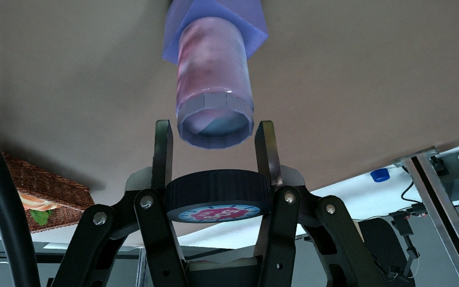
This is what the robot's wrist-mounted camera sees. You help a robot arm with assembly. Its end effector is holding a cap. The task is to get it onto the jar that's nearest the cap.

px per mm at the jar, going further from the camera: 0.9
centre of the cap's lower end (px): [218, 187]
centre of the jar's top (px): [216, 131]

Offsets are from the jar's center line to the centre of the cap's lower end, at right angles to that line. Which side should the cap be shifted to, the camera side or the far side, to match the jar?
The far side, 2.9 mm.
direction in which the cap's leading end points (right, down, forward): [-0.08, -0.89, 0.45]
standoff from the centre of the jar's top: 36.3 mm

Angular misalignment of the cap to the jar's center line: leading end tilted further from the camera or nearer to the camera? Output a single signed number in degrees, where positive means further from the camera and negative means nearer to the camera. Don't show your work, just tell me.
-4.5
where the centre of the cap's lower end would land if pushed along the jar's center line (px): [215, 128]
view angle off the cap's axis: 73.4 degrees
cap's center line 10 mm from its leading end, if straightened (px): [219, 206]
